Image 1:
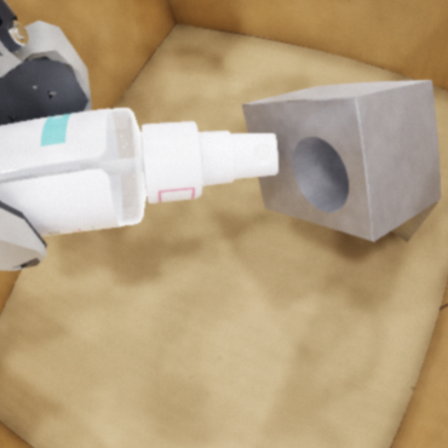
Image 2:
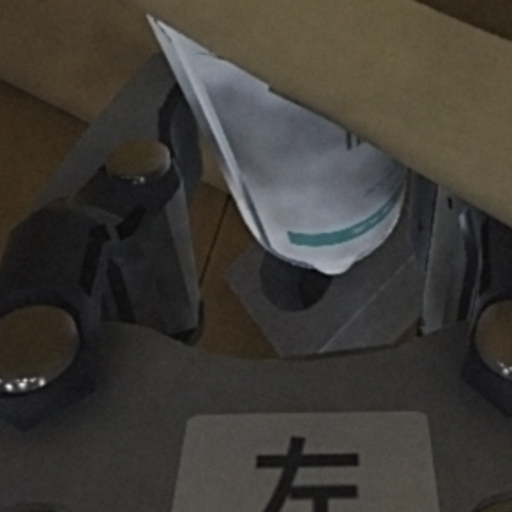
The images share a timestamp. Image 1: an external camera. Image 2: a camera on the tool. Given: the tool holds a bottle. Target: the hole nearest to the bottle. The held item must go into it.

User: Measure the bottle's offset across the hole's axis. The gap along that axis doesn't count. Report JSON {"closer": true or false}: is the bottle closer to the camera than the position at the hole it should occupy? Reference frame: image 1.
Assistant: {"closer": false}
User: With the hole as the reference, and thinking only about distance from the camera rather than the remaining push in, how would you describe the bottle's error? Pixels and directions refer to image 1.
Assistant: Further from the camera than the target
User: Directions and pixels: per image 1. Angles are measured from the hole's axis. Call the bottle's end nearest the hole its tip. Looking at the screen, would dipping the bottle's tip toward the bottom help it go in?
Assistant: No
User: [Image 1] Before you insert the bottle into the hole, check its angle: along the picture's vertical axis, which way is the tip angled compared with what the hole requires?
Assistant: Down
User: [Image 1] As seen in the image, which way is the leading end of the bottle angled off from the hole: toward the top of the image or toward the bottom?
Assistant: bottom
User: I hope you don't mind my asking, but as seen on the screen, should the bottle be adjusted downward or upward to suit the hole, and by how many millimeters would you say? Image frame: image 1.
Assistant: Downward, 12.2 mm
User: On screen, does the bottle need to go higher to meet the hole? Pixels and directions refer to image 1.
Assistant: No
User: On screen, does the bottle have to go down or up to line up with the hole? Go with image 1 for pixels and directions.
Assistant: Down
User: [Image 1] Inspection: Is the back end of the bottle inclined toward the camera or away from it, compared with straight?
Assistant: The back end is inclined 16° away from the camera.
